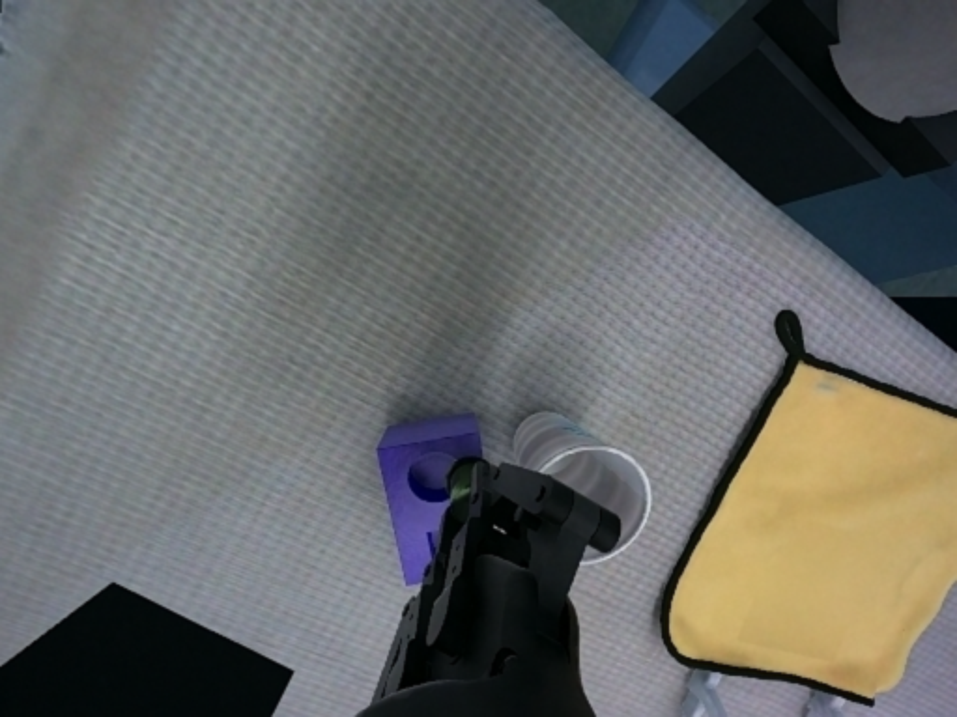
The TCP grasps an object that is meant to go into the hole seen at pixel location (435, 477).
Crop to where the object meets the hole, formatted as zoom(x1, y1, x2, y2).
zoom(350, 370, 590, 610)
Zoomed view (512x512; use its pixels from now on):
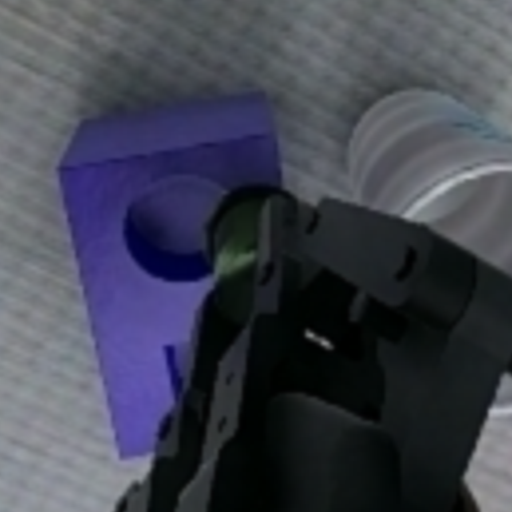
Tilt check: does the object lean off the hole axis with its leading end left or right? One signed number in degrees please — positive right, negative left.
+4
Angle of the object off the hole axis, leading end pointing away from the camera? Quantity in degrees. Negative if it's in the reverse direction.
+1
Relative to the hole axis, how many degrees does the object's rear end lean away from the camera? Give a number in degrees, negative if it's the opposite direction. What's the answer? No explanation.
-1
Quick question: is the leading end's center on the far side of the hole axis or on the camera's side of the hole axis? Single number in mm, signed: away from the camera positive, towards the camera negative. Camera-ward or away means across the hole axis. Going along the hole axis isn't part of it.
-2.5
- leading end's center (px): (258, 236)
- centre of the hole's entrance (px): (183, 229)
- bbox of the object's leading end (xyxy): [202, 182, 315, 288]
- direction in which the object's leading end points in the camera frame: [-0.01, -0.16, 0.99]
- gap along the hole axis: 10.3 mm
